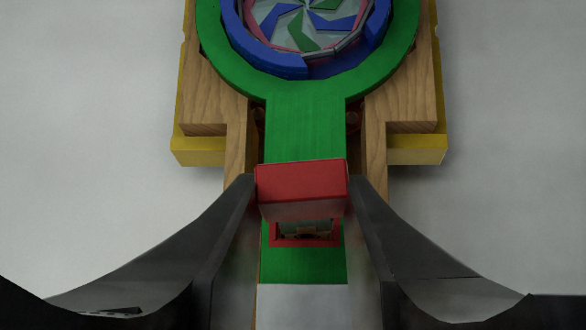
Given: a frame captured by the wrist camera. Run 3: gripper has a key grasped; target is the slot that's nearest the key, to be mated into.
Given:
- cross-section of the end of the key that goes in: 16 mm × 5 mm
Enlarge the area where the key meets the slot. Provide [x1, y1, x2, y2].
[240, 160, 350, 270]
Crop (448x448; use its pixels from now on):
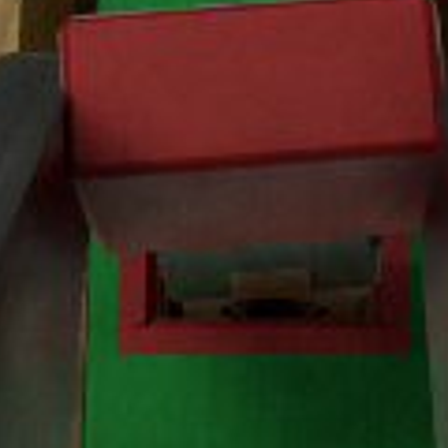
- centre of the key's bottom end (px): x=273, y=273
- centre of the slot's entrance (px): x=262, y=279
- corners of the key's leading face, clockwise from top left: x=179, y=259, x=363, y=244, x=367, y=287, x=182, y=301
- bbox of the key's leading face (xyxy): [179, 244, 367, 301]
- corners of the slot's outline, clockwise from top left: x=152, y=239, x=373, y=238, x=374, y=320, x=151, y=320
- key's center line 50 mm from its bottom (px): x=252, y=89
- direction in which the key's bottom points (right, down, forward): [0.05, 0.31, 0.95]
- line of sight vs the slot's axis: 15°
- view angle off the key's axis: 12°
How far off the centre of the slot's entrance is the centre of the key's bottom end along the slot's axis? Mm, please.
Unclear when looking along the axis: probably 0 to 17 mm. A side view would help.
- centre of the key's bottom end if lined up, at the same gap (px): x=261, y=272
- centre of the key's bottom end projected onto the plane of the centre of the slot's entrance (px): x=274, y=280
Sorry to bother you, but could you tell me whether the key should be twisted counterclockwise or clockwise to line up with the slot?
Clockwise
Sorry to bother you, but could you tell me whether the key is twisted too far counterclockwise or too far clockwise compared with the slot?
Counterclockwise
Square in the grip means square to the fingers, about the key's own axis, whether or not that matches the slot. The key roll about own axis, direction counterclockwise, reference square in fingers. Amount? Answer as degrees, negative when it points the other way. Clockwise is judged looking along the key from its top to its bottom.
5
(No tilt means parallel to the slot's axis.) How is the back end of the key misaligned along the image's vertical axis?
Tilted down
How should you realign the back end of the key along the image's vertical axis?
Tilt it up
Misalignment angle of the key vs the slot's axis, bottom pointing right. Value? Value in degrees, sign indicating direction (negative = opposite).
-1
